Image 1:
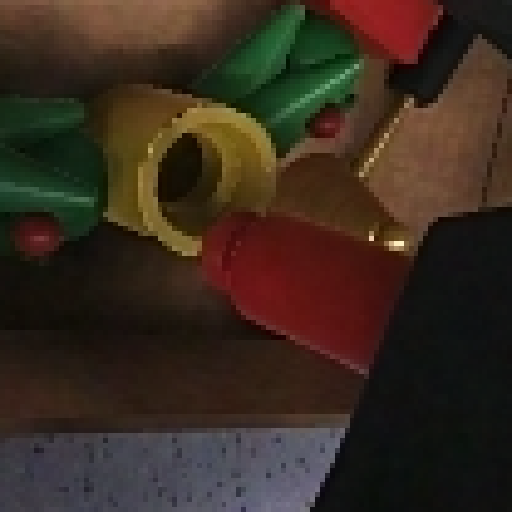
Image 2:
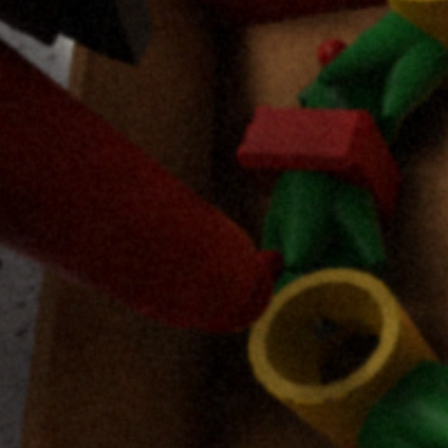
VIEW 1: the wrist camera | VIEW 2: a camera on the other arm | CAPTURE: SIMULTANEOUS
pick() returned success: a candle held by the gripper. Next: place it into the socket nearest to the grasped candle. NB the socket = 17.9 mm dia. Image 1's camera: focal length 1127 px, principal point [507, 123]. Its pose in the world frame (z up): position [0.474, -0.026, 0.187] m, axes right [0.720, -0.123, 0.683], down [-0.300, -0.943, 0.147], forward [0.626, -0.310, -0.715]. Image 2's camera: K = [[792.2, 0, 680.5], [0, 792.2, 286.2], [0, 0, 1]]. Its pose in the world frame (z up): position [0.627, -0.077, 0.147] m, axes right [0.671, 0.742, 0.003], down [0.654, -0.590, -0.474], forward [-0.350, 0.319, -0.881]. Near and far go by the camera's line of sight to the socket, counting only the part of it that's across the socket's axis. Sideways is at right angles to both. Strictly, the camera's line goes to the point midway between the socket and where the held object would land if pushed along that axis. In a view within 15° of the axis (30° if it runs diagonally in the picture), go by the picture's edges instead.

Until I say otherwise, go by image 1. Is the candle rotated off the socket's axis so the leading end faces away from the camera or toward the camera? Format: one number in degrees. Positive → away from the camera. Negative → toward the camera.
-9
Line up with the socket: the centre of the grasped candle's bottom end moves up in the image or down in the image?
Up
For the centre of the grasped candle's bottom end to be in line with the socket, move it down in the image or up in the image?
Up
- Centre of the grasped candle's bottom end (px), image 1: [229, 247]
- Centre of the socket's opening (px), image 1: [211, 180]
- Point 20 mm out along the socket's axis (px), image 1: [280, 206]
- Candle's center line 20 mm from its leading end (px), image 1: [321, 286]
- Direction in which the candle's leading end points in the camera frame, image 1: [-0.77, -0.20, 0.60]
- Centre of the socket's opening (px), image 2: [324, 332]
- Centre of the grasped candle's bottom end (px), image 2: [235, 295]
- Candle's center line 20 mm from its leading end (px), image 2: [151, 243]
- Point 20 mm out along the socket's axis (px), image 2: [268, 271]
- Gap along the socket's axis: 13 mm
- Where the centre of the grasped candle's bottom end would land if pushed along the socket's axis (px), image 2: [273, 332]
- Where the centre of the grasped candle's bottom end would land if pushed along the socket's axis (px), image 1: [188, 229]
